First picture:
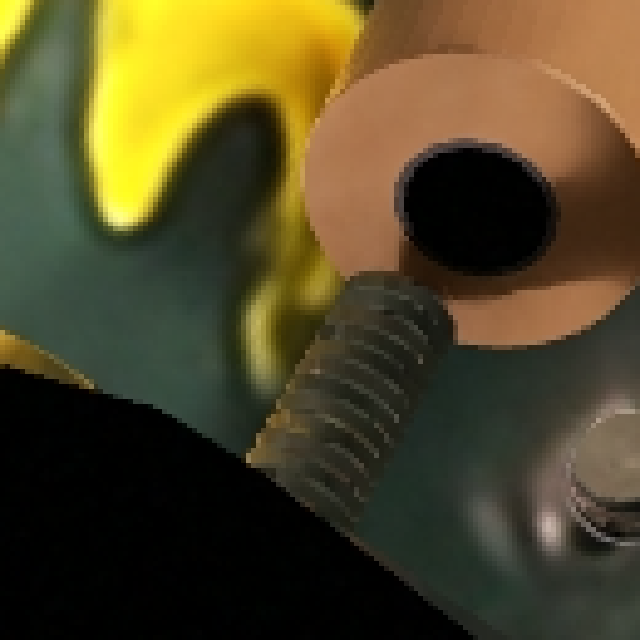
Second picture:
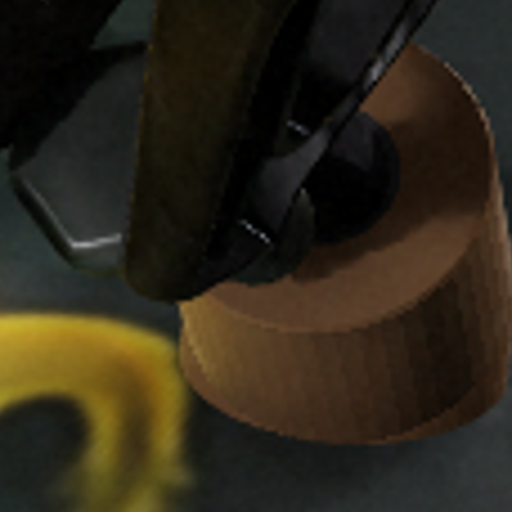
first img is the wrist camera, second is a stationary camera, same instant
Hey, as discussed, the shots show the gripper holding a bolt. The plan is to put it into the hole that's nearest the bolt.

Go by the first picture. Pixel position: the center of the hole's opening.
(475, 210)
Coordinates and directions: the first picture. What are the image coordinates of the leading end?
(403, 303)
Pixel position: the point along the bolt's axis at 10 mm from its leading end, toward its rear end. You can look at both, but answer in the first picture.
(346, 410)
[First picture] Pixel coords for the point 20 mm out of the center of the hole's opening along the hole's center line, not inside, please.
(415, 394)
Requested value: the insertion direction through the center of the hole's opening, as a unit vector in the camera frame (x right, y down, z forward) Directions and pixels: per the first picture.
[0.33, -0.52, 0.79]
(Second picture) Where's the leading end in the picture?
(260, 228)
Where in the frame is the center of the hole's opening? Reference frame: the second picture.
(321, 173)
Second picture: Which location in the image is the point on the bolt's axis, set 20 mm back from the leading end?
(180, 186)
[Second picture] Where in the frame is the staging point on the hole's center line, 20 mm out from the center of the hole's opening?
(294, 53)
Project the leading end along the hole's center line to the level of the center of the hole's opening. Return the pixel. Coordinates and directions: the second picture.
(266, 251)
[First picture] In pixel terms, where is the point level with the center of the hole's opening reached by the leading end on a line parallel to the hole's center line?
(415, 269)
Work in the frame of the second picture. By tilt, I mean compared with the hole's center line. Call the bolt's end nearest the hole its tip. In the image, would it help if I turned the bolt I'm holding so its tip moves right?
No
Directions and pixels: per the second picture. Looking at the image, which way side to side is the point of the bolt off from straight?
Right
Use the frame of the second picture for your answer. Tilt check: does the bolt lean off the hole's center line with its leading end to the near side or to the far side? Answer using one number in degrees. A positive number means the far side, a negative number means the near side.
14
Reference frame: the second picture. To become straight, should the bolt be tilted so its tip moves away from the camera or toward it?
It should be tilted so its tip moves toward the camera.
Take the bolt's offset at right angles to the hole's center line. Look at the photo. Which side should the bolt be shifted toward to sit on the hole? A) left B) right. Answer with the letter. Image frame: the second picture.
B
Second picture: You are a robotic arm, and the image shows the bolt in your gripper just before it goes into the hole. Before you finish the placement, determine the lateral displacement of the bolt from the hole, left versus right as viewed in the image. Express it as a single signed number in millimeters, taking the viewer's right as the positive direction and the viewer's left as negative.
-5.6 mm
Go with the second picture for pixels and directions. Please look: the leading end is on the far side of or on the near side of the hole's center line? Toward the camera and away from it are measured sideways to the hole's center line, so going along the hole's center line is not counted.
near side
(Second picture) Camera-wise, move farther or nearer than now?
Farther
